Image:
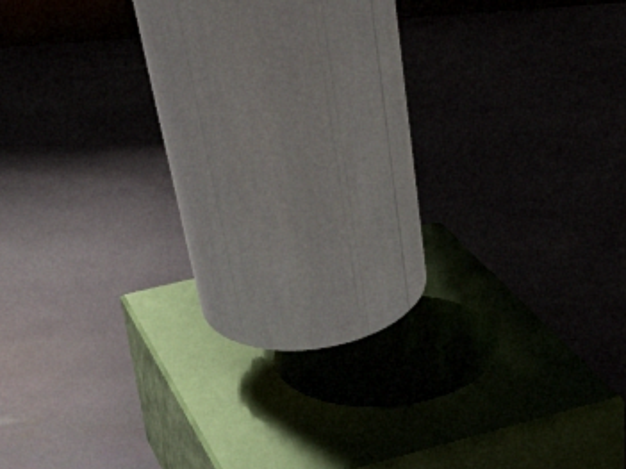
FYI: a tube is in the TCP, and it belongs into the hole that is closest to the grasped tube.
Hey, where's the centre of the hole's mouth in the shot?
(386, 347)
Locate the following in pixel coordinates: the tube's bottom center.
(313, 287)
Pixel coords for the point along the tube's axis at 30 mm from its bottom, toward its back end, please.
(276, 64)
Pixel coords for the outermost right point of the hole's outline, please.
(499, 337)
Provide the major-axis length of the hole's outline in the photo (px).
226 px
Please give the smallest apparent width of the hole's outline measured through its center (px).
111 px
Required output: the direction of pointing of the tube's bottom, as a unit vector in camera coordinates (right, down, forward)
[0.10, 0.77, 0.63]
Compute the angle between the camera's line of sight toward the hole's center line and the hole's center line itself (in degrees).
60.9 degrees
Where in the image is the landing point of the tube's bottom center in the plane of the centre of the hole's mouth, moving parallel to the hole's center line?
(321, 359)
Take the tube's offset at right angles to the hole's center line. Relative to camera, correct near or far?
Far
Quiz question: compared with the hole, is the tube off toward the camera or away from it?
Toward it
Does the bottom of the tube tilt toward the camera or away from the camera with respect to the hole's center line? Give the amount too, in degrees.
Away, 3.6 degrees
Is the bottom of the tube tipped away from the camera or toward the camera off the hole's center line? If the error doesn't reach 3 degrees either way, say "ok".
Away
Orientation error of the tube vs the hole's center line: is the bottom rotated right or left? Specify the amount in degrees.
Right, 2.6 degrees
